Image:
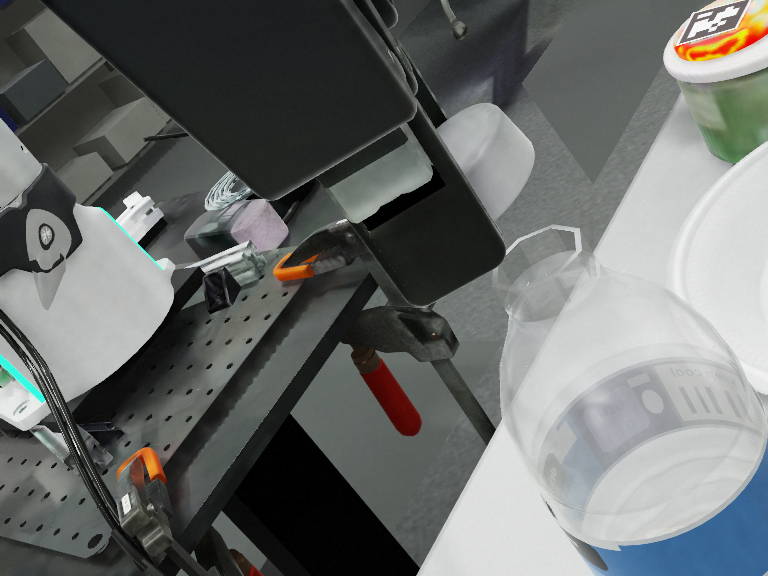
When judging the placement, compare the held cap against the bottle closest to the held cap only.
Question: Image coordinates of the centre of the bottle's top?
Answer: (535, 258)

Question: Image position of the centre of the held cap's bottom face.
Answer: (479, 194)

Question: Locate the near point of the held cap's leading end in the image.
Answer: (495, 223)

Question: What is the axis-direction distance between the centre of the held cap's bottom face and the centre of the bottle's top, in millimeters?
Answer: 29.0 mm

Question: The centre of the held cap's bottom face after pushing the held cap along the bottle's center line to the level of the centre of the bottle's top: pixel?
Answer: (540, 296)

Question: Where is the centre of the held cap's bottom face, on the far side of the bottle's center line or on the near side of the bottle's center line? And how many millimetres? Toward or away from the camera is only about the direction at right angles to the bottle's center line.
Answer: Near side, 15.3 mm

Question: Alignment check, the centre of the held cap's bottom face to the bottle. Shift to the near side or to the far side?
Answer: Far side

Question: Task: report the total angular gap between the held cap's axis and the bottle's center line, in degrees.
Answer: 13°
